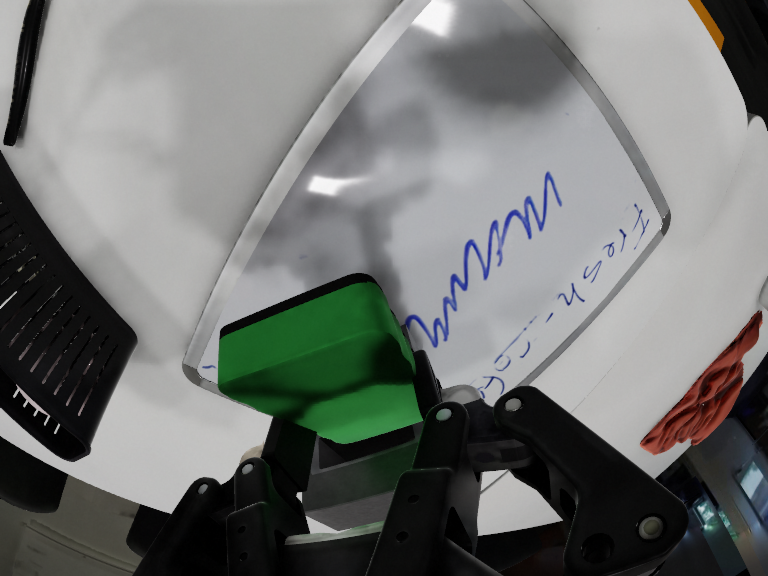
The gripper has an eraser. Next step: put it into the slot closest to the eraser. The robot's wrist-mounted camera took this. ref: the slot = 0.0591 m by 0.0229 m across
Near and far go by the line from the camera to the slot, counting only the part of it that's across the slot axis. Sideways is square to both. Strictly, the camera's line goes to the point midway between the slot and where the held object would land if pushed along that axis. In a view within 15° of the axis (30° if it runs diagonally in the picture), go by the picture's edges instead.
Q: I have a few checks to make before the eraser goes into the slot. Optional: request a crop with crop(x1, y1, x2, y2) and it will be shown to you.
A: crop(190, 240, 520, 570)
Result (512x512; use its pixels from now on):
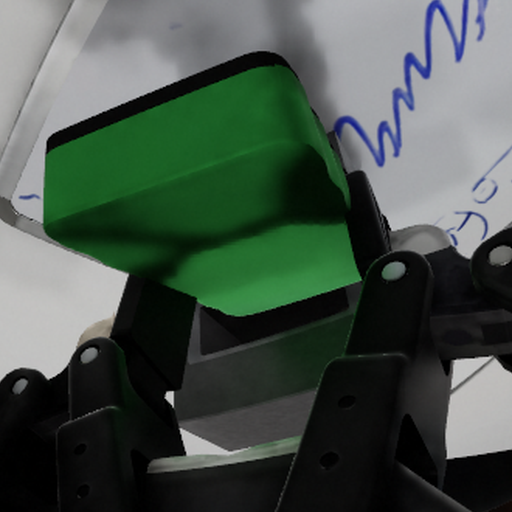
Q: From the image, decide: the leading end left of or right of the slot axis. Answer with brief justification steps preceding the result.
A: Leading end at [305, 270], slot at [268, 309]
Gap along the axis ≈ 9.9 mm
Pushed straight in, it lands at [316, 284]
Its miss has a component of 51.9 px right
Scale that way ≈ 2.75 px/mm
Offset = 51.9 / 2.75 = 18.9 mm
So: Right
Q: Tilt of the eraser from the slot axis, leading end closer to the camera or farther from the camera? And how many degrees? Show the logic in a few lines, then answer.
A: If it were straight, the eraser would be seen about 40° from end-on
It's seen about 20° from end-on
Its tail end leans 40 - 20 = 20° closer to the camera, so its leading end points farther from the camera
So: Farther, 20 degrees
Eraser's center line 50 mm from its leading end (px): [253, 230]
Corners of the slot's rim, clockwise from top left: [199, 306], [338, 257], [350, 308], [200, 356]
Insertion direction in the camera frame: [0.41, 0.75, 0.52]
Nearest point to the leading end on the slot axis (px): [256, 296]
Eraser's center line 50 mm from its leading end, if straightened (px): [234, 180]
